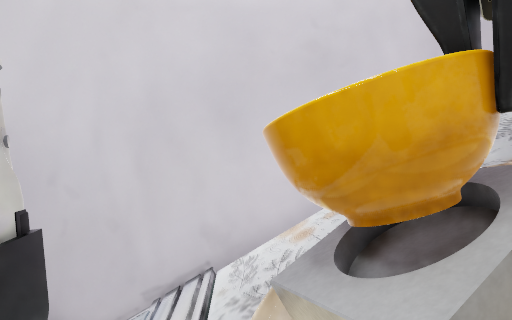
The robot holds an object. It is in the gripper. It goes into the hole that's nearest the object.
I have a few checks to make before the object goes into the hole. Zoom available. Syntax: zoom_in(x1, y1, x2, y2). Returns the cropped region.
zoom_in(222, 30, 512, 320)
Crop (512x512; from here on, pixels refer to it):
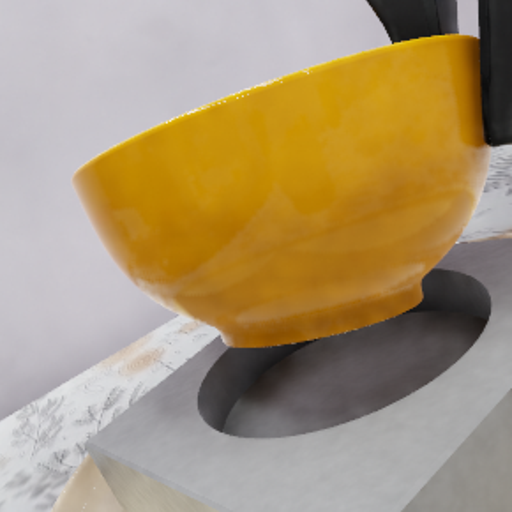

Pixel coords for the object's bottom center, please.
(318, 319)

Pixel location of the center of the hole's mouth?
(327, 344)

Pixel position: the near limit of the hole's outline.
(366, 415)

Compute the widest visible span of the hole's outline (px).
312 px

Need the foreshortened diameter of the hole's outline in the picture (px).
131 px

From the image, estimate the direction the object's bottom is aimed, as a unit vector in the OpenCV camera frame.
[0.28, 0.96, -0.07]

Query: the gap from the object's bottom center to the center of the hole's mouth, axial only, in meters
0.0100 m

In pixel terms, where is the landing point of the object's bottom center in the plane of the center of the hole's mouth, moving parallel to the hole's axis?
(335, 349)

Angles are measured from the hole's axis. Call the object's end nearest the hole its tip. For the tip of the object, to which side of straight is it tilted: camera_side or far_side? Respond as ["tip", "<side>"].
["tip", "camera_side"]

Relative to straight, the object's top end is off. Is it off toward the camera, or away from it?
away

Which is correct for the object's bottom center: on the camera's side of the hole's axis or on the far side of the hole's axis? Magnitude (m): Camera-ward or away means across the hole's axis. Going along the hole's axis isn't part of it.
Camera's side, 0.0050 m
